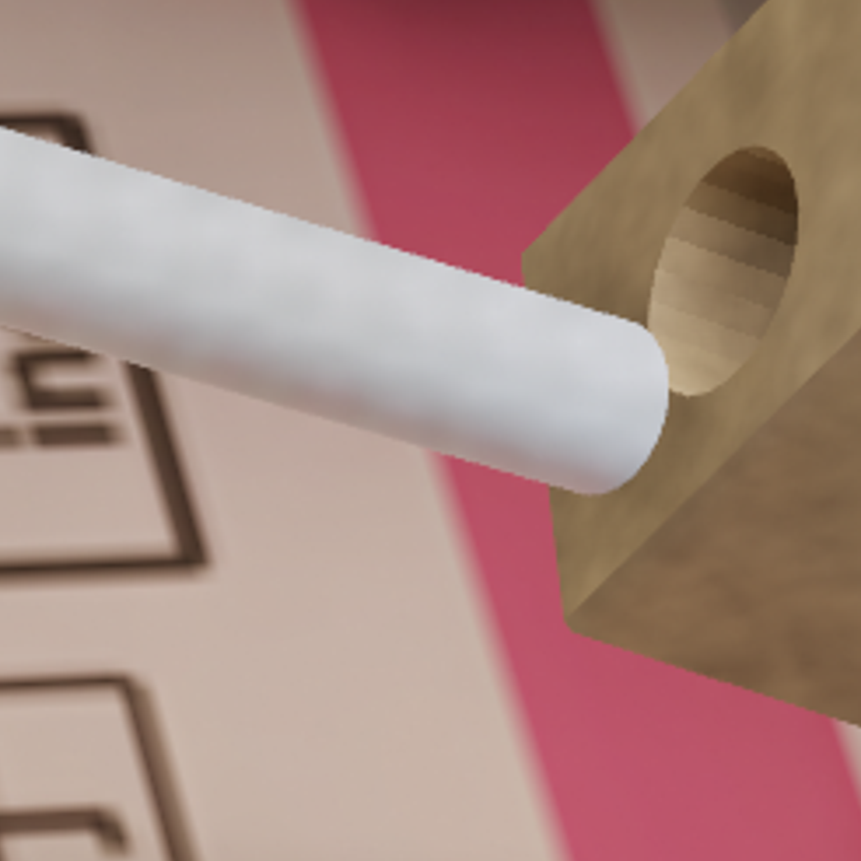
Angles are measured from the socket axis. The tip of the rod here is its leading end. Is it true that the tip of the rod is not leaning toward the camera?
Yes
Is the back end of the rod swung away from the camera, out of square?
No
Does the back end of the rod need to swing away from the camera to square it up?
Yes
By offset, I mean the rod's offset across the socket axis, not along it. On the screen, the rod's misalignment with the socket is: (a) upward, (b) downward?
(b) downward
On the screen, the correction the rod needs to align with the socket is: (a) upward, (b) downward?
(a) upward
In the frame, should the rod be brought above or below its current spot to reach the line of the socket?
Above
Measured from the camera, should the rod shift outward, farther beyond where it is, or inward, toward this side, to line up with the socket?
Outward
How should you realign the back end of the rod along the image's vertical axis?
Tilt it up
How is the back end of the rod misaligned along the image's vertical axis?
Tilted down
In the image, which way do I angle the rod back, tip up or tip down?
Tip down
